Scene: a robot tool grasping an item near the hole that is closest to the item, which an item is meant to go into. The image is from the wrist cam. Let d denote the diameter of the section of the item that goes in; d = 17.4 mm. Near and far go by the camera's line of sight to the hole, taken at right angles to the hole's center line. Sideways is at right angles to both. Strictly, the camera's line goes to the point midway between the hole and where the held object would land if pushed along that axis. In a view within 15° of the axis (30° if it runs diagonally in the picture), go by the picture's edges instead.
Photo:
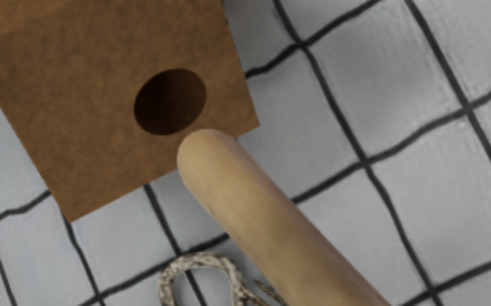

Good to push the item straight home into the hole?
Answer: Not yet. Tilt the item's rear end 4.7° to the left, pivoting on its leading end. Move the item 0.0057 m further from the camera. Then push it straight in.
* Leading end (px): (198, 149)
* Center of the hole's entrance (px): (170, 102)
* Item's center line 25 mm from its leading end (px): (244, 201)
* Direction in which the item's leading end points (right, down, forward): [-0.39, -0.50, 0.77]
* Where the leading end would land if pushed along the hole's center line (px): (159, 92)
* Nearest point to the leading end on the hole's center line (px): (210, 159)
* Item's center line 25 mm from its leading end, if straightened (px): (238, 207)
